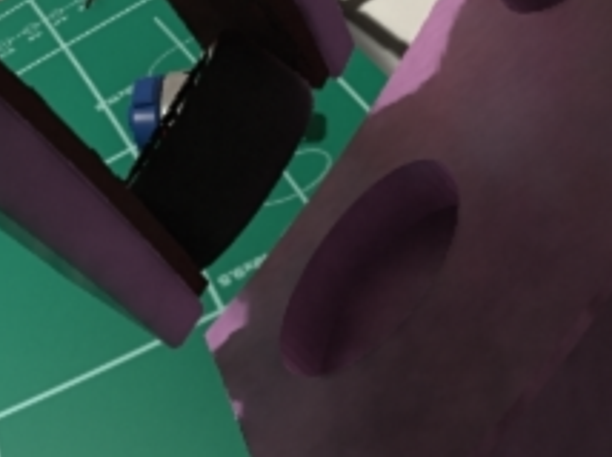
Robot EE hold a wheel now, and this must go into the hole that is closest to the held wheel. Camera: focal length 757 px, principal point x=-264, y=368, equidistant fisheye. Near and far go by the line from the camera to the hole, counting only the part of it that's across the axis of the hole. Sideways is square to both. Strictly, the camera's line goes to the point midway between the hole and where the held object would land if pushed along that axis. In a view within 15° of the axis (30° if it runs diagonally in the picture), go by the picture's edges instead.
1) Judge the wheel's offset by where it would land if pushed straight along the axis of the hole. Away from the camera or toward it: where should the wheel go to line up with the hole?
Toward it
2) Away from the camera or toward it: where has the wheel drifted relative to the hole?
Away from it
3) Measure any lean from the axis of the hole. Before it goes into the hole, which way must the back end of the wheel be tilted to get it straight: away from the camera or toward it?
The back end must be tilted 6° toward the camera.
